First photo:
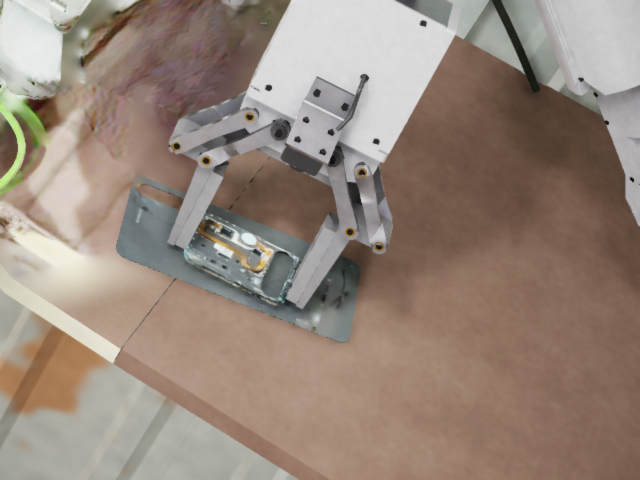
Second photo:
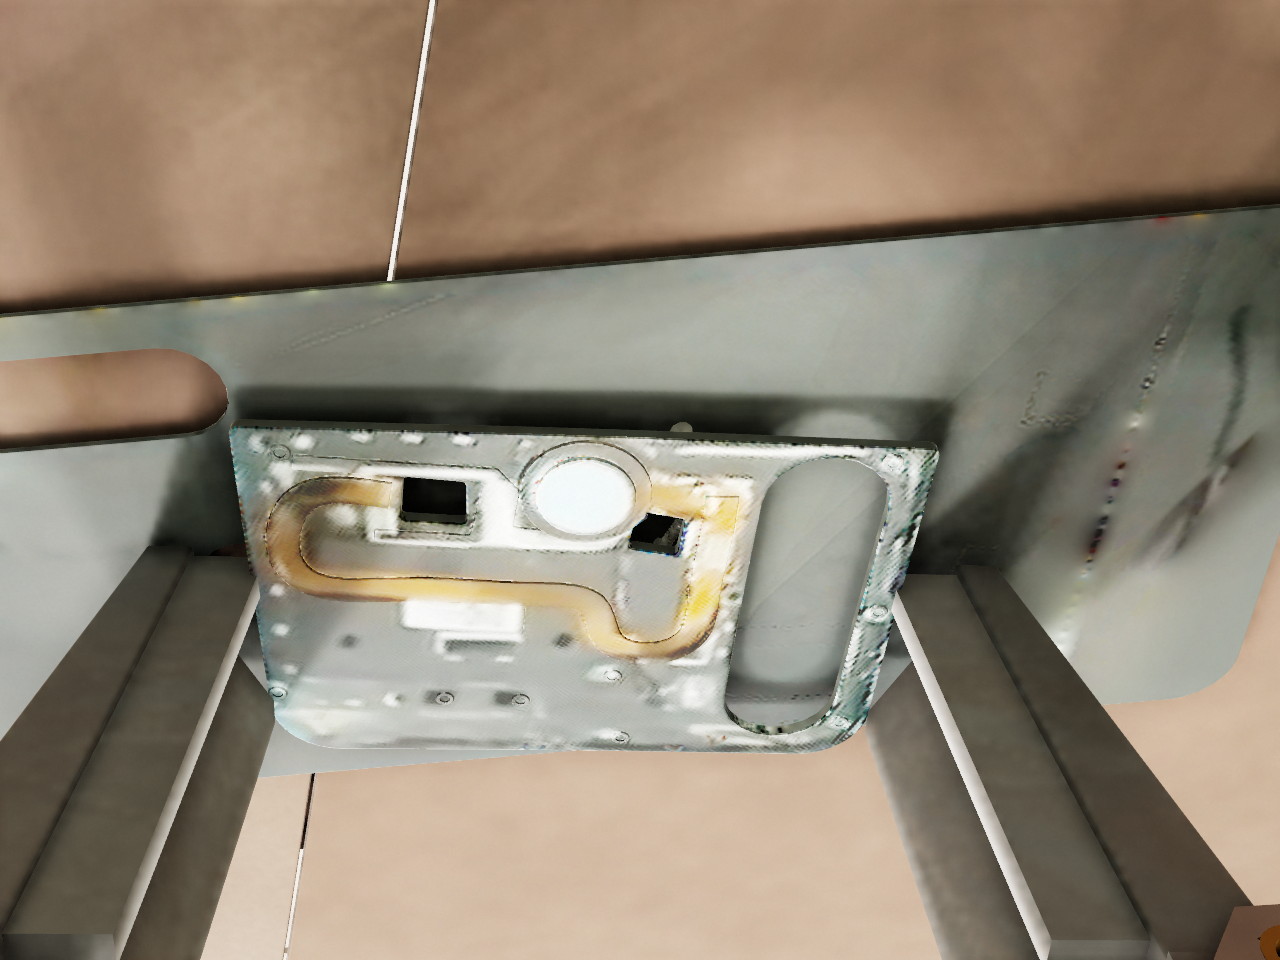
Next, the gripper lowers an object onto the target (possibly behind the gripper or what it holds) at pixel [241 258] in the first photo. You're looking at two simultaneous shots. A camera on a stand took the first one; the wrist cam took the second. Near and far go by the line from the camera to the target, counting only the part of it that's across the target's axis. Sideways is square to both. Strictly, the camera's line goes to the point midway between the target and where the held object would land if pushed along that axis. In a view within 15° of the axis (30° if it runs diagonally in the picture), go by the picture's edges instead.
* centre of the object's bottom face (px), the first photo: (241, 259)
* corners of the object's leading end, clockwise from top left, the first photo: (201, 210), (301, 259), (281, 309), (179, 259)
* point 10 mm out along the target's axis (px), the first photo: (247, 248)
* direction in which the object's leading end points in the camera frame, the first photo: [-0.39, 0.64, 0.67]
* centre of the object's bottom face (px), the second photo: (581, 600)
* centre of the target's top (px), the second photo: (584, 546)
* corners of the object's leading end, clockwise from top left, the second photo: (229, 416), (939, 437), (857, 745), (278, 738)
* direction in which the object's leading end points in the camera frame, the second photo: [-0.04, -0.64, 0.77]
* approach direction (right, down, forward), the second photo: [-0.06, -0.66, 0.75]
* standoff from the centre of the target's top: 3.8 mm
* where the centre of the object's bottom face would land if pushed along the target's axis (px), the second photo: (580, 575)
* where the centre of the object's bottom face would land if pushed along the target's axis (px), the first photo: (239, 263)
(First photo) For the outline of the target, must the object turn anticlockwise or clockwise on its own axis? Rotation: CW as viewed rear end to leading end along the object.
anticlockwise
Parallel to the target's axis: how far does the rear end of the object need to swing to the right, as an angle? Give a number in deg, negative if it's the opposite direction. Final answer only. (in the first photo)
1
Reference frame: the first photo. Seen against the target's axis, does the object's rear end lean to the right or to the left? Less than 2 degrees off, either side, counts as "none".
none
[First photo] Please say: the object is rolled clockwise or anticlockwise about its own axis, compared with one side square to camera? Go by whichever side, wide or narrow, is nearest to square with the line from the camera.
anticlockwise
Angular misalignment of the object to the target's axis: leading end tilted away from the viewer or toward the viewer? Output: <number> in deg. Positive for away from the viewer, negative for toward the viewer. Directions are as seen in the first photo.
-1
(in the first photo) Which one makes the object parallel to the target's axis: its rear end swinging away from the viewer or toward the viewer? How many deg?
toward, 1 degree
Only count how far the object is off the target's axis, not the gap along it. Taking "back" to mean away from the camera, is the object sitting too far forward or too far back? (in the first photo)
too far forward
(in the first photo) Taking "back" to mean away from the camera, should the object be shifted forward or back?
back
